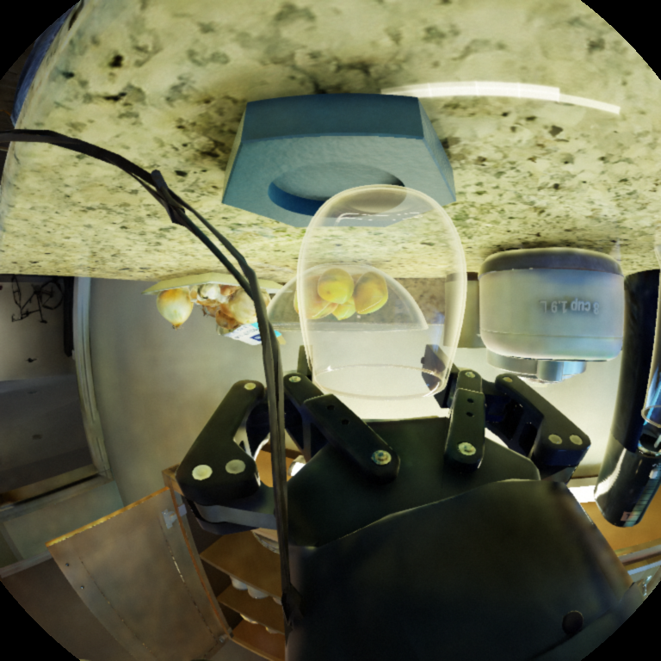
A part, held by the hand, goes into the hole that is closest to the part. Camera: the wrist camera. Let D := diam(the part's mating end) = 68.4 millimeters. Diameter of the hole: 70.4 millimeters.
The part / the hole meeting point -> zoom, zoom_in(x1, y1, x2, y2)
zoom_in(210, 40, 580, 410)
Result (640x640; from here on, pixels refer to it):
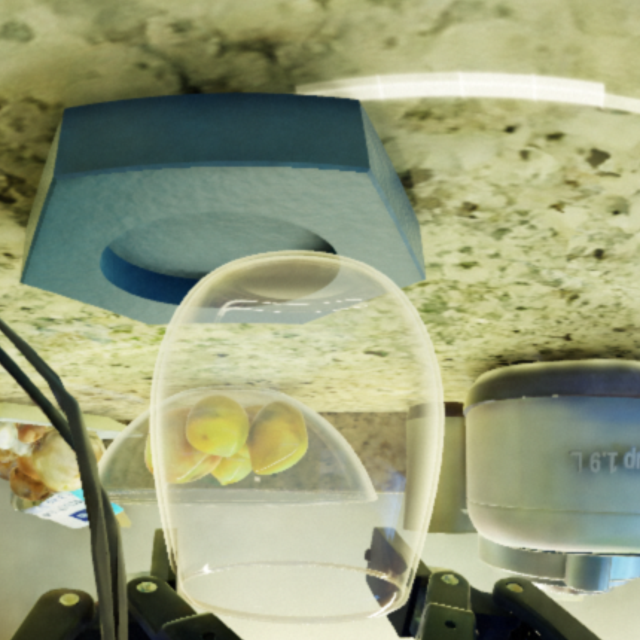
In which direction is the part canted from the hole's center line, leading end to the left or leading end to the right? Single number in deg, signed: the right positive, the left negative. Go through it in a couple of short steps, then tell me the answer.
Leading end at (296, 280)
50 mm back along its center line: (297, 447)
If it were straight, that would be at (298, 447)
The difference has a component of 1.1 px to the left
At about 3.51 px/mm, that's 1.1 / 3.51 = 0.3 mm
Its rear end leans asin(0.3 / 50) = 0° that way
=> 0
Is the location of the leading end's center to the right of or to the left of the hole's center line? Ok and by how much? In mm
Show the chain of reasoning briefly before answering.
Leading end at (296, 280), hole at (220, 270)
Gap along the axis ≈ 2.8 mm
Pushed straight in, it lands at (295, 271)
Its miss has a component of 75.9 px to the right
Scale that way ≈ 3.39 px/mm
Offset = 75.9 / 3.39 = 22.4 mm
=> 22.4 mm right
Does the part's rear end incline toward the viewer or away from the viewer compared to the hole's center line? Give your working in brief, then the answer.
If it were straight, the part would be seen about 67° from end-on
It's seen about 69° from end-on
Its rear end leans 69 - 67 = 2° away from the viewer, so its leading end points toward the viewer
=> away
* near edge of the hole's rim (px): (207, 211)
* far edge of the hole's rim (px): (227, 308)
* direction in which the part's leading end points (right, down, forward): [0.01, -1.00, -0.09]
